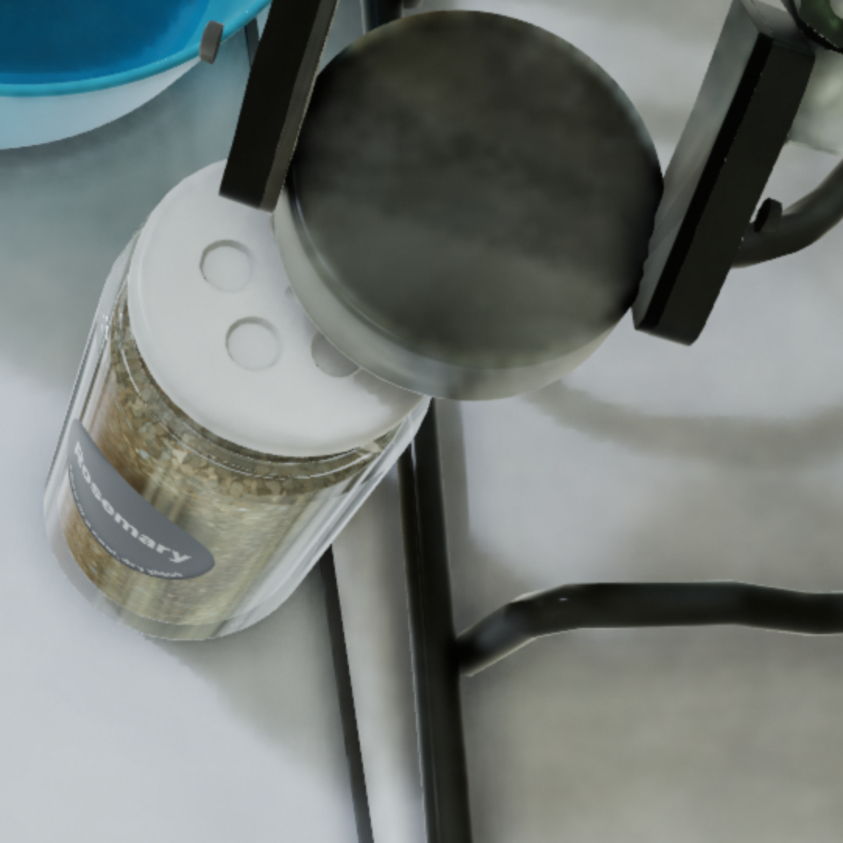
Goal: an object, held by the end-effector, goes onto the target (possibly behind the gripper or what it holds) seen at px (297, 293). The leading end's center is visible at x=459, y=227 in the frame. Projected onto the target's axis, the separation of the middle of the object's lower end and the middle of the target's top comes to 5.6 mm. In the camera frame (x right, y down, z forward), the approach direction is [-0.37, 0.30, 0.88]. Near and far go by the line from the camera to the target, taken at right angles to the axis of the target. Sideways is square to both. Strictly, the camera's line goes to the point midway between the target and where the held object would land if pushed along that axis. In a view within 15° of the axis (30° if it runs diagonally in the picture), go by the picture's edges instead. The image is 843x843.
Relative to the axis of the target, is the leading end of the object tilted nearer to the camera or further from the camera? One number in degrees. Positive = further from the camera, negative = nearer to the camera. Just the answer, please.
5

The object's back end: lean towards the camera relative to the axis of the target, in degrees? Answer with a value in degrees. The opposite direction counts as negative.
5

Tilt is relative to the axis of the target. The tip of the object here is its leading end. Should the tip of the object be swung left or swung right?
It should be swung left.

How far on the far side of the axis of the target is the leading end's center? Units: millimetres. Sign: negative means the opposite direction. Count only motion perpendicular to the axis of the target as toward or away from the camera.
16.3

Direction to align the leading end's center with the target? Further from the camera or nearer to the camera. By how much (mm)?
16.3 mm nearer

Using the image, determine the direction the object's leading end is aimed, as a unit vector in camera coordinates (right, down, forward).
[-0.28, 0.26, 0.92]

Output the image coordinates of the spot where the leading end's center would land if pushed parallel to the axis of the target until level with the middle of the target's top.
x=447, y=246
